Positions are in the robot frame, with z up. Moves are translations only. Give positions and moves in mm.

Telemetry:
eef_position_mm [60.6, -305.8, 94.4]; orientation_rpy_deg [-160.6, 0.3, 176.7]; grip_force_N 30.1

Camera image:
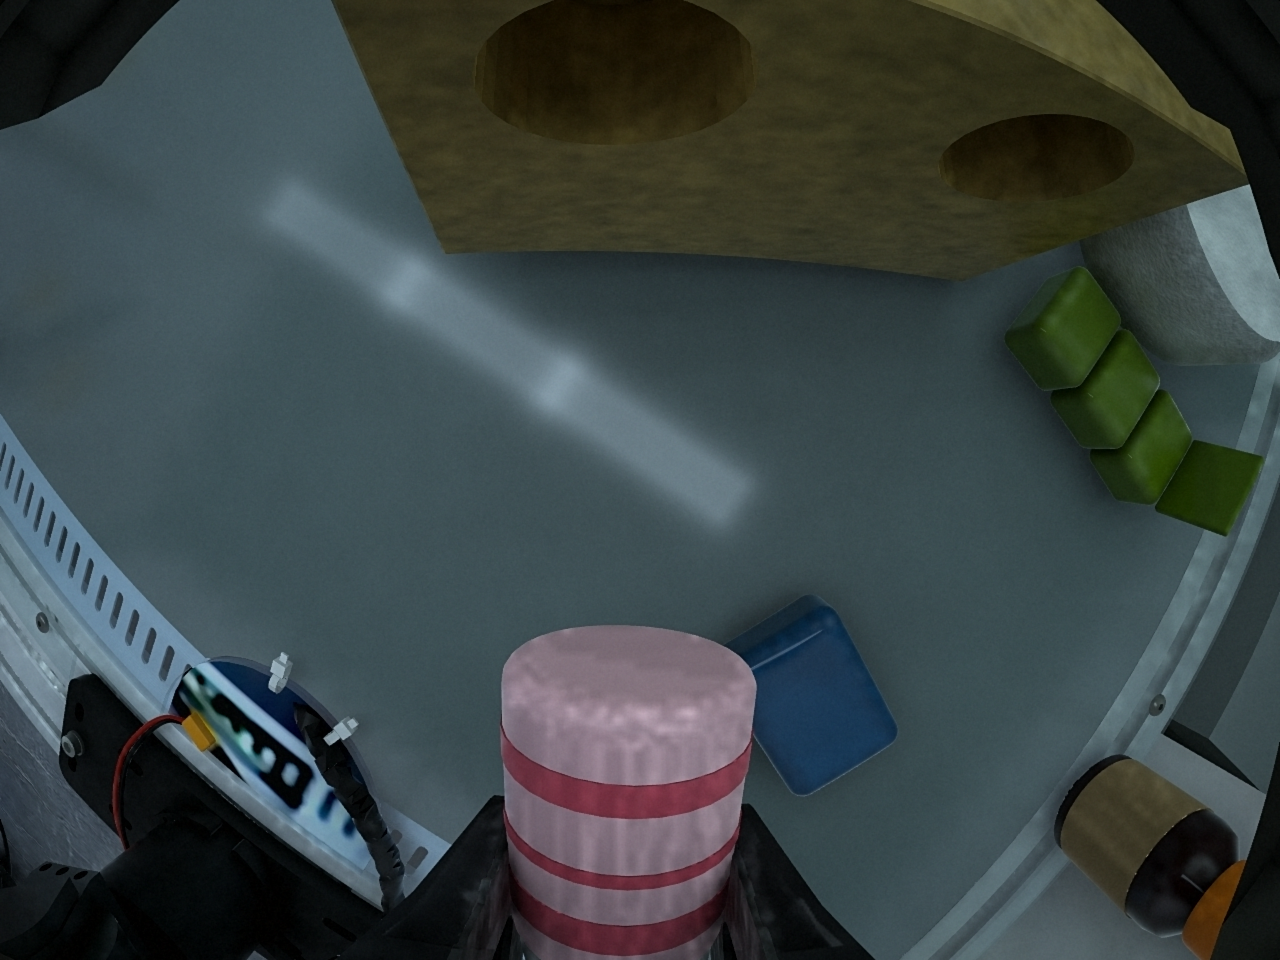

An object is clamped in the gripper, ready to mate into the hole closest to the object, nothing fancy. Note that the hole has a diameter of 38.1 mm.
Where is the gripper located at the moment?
[60.6, -305.8, 94.4]

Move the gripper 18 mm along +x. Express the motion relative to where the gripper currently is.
[18.0, 0.0, 0.0]
